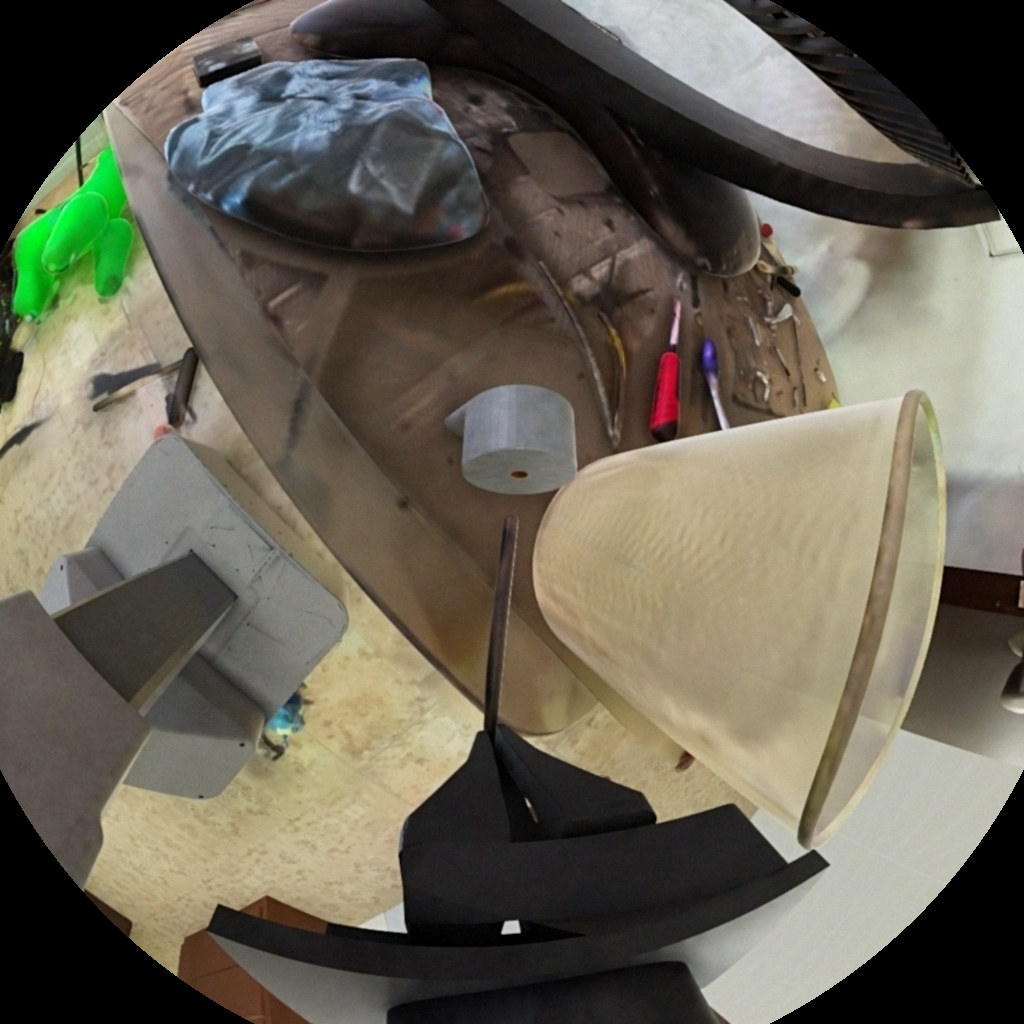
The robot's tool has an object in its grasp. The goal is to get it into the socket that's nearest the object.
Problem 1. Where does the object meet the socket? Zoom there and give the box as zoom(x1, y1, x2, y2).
zoom(420, 460, 570, 610)
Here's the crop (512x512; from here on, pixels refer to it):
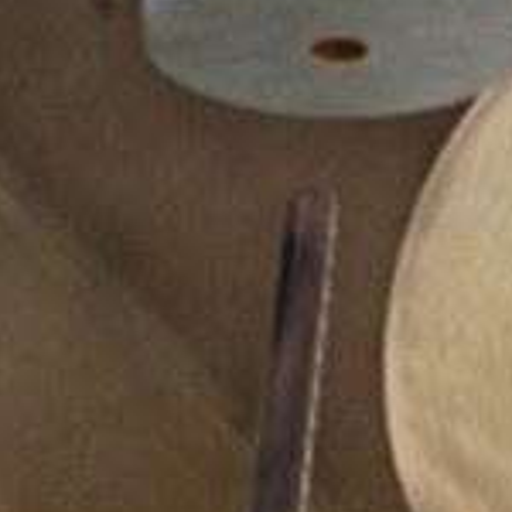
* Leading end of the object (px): (313, 182)
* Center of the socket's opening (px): (338, 50)
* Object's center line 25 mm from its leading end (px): (290, 431)
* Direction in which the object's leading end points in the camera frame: [0.09, -0.99, 0.06]
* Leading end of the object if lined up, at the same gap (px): (337, 188)
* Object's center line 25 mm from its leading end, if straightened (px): (309, 432)
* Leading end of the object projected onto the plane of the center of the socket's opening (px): (315, 43)

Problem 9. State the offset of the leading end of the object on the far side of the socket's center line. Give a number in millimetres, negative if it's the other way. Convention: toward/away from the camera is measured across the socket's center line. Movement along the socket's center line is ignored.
-1.7

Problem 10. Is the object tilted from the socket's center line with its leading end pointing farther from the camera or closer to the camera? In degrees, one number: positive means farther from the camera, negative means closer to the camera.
-14

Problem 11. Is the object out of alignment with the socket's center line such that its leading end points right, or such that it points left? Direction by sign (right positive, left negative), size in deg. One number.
5
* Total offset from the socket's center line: 3.0 mm
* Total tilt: 15°
